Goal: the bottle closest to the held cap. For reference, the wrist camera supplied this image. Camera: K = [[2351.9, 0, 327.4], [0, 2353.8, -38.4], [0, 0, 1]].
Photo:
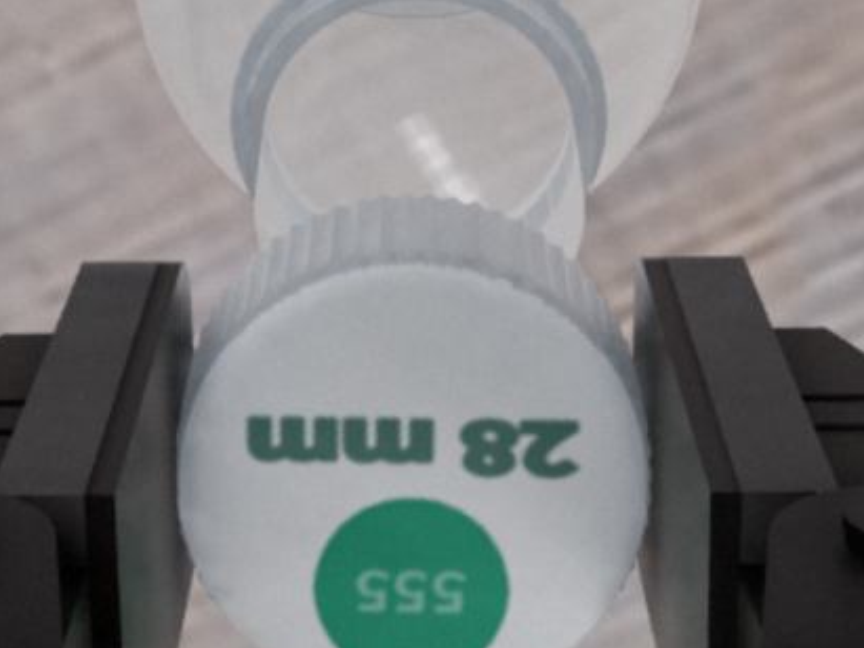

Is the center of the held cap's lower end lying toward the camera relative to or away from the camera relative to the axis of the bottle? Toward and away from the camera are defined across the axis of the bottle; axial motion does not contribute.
away
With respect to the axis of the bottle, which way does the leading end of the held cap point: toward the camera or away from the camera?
away
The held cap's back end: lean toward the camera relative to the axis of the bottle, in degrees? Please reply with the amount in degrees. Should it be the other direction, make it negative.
+11
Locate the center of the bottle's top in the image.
(418,212)
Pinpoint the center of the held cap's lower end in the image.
(411,410)
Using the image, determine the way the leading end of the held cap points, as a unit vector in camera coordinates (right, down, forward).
[0.03, -0.16, 0.99]
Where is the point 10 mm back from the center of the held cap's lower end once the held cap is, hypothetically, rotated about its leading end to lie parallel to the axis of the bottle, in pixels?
(412,493)
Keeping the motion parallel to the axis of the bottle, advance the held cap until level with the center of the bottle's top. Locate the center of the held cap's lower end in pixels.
(410,230)
